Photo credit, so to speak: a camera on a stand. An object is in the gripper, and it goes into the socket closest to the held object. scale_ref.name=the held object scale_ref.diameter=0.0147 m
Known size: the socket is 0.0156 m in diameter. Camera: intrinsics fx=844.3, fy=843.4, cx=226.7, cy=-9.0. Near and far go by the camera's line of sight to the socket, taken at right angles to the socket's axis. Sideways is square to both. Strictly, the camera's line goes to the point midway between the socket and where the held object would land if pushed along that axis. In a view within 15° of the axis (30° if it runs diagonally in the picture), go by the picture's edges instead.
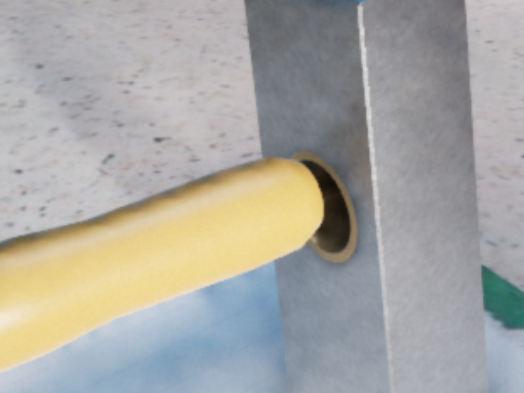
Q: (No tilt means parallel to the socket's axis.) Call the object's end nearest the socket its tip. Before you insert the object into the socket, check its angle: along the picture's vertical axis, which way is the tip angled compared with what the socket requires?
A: Down
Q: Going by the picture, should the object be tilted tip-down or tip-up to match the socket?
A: tip-up
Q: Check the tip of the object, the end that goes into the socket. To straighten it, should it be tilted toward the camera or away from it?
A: Toward the camera
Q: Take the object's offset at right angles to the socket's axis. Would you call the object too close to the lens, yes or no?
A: Yes
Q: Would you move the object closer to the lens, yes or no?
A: No
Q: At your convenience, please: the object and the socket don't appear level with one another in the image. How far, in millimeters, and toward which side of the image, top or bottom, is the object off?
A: Toward the top, 2.6 mm
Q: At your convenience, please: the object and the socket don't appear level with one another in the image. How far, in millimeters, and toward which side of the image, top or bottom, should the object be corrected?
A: Toward the bottom, 2.6 mm
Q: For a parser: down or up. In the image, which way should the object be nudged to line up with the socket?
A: down
